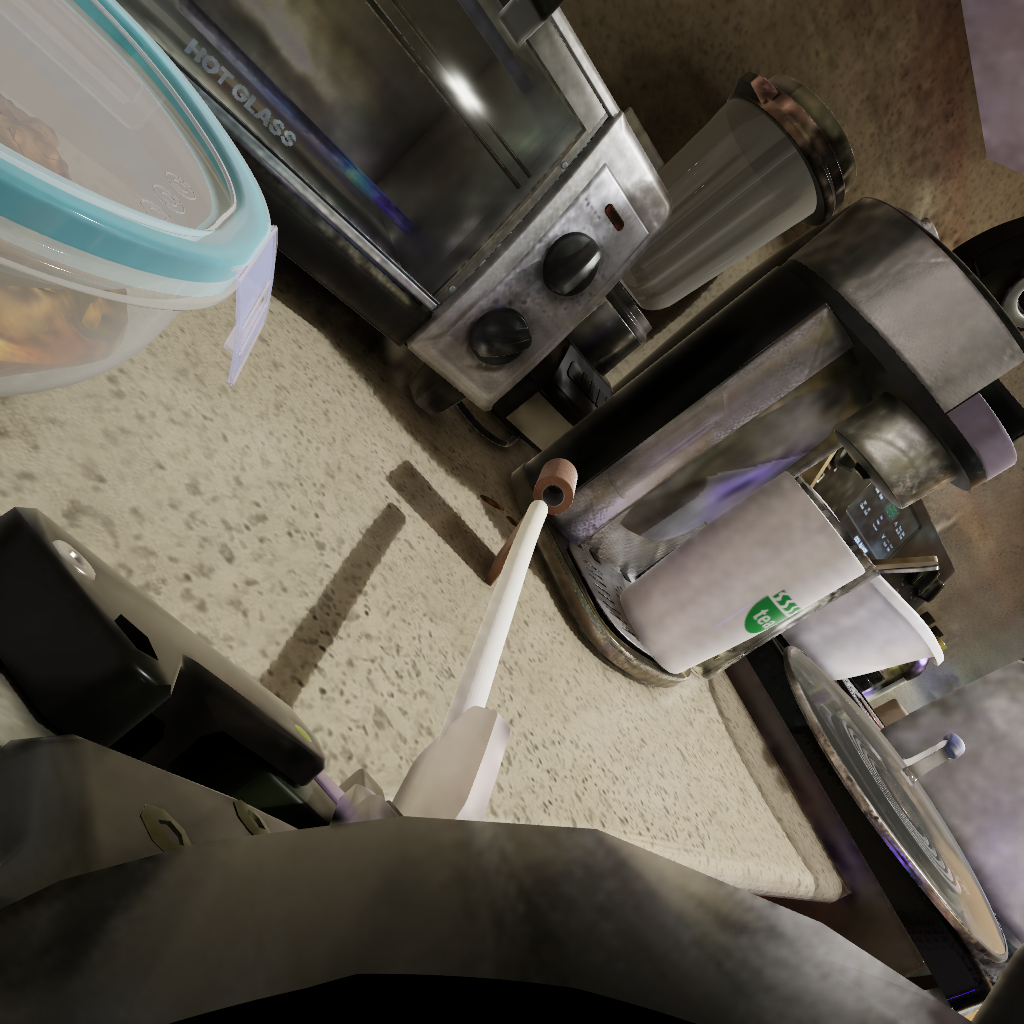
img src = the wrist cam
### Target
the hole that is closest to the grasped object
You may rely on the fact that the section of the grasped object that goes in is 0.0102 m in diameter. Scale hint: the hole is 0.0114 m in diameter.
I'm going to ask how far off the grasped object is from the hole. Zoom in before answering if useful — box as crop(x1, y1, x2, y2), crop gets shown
crop(490, 440, 590, 540)
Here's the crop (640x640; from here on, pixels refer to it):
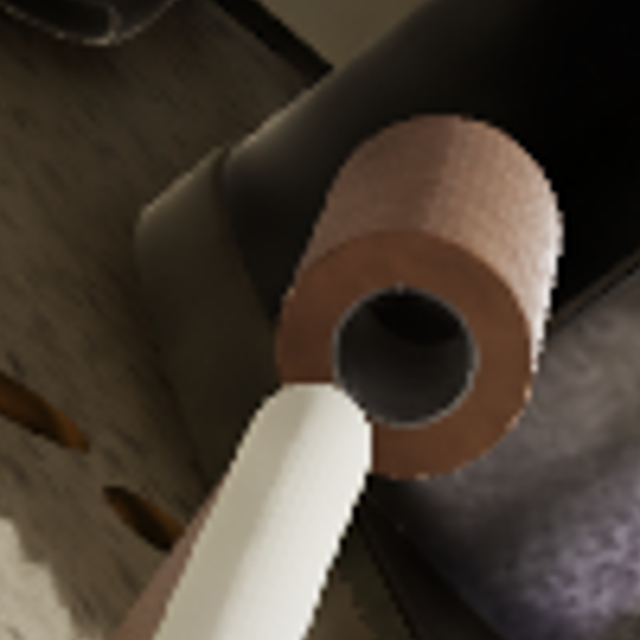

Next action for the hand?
Tilt the grasped object's rear end 2.7° right and 3.0° towards the camera, pivoting on its leading end. Shift the grasped object 5.0 mm right and 4.3 mm towards the camera. Then push it straight in.
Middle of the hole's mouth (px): (403, 356)
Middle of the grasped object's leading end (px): (315, 435)
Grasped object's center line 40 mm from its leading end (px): (223, 621)
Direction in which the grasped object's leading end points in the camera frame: [0.20, -0.34, 0.92]
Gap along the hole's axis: 13.9 mm
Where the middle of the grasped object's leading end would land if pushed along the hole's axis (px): (332, 385)
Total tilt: 4.0°
